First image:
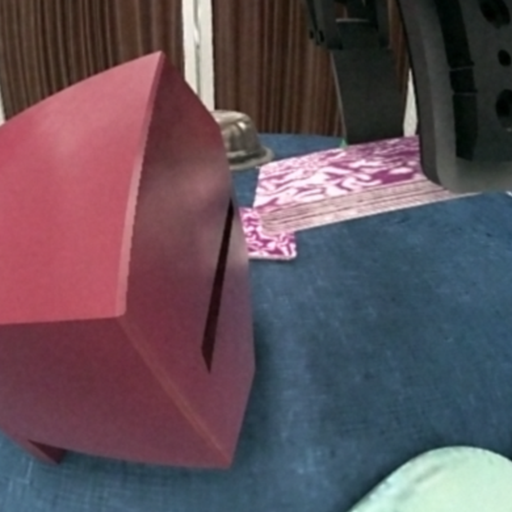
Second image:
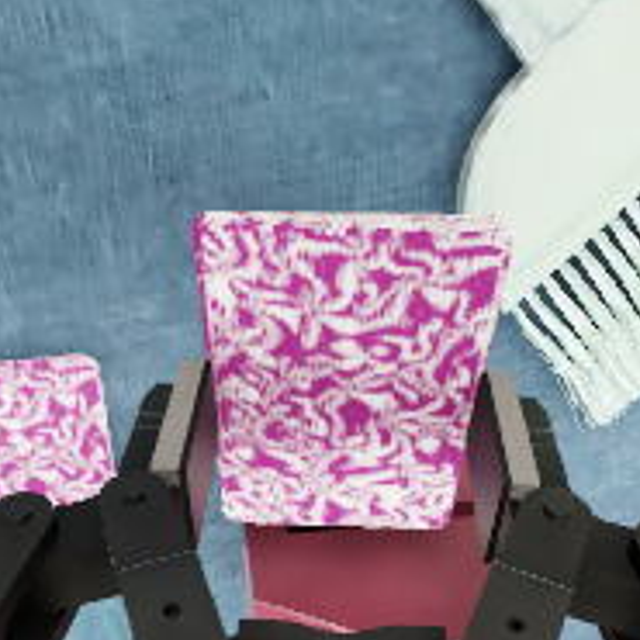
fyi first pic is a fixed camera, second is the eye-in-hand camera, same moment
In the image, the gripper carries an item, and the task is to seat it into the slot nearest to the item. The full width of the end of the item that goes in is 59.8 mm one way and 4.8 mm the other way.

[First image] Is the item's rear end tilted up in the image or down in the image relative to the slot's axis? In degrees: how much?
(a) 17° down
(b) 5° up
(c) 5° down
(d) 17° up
b
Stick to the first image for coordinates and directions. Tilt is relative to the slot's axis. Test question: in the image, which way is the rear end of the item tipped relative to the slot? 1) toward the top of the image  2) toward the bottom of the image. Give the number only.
1
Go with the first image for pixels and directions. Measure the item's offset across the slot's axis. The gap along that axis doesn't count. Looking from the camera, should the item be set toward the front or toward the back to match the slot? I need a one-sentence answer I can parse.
It should be set toward the front.
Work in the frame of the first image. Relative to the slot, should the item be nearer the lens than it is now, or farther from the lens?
Nearer
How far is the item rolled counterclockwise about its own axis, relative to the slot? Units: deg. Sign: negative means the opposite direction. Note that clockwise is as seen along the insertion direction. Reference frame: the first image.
-10
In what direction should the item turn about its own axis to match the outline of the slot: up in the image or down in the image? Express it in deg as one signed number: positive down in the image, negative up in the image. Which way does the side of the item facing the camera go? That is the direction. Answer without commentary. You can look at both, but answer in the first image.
10
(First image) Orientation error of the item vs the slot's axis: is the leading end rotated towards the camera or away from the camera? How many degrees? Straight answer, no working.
away, 1°
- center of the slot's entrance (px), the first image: (222, 258)
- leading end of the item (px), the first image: (258, 189)
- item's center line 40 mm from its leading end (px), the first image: (399, 160)
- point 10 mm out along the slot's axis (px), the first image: (264, 253)
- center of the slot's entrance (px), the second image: (391, 516)
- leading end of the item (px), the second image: (337, 520)
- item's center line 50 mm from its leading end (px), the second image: (344, 377)
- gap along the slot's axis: 10.1 mm
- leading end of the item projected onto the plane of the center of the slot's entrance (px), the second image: (335, 545)
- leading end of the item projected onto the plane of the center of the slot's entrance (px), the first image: (222, 195)
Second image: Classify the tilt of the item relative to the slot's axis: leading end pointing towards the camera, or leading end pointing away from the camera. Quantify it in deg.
away, 5°
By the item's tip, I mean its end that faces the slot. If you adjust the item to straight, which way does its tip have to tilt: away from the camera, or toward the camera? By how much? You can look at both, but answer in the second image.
Toward the camera, 5 degrees
